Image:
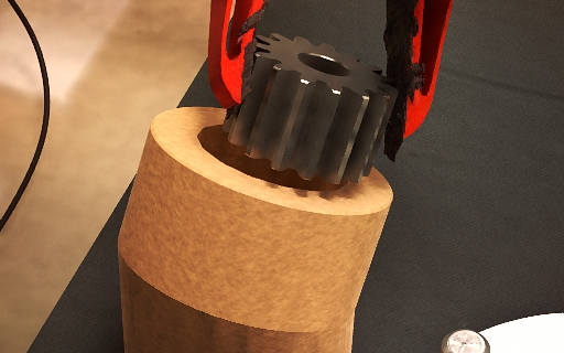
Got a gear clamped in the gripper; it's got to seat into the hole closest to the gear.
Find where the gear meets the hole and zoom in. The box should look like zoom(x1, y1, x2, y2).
zoom(100, 0, 450, 350)
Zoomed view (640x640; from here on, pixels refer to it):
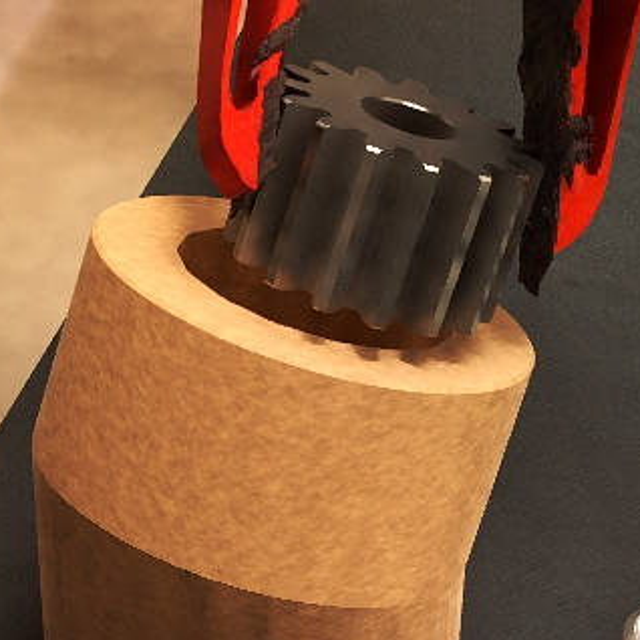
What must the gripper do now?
Shift the gear 5.4 mm to the left and 6.7 mm further from the camera. Then guide it straight in.
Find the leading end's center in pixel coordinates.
x=357, y=274
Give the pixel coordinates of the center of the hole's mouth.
x=316, y=287
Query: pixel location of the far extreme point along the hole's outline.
x=329, y=246
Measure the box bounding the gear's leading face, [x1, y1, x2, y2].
[222, 213, 489, 338]
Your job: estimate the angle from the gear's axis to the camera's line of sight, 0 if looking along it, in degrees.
71°
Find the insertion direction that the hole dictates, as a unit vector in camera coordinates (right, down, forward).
[-0.29, 0.90, 0.32]
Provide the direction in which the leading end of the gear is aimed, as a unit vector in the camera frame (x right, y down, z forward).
[-0.30, 0.89, 0.34]
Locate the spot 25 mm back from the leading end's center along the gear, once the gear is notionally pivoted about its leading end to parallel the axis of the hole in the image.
x=406, y=120
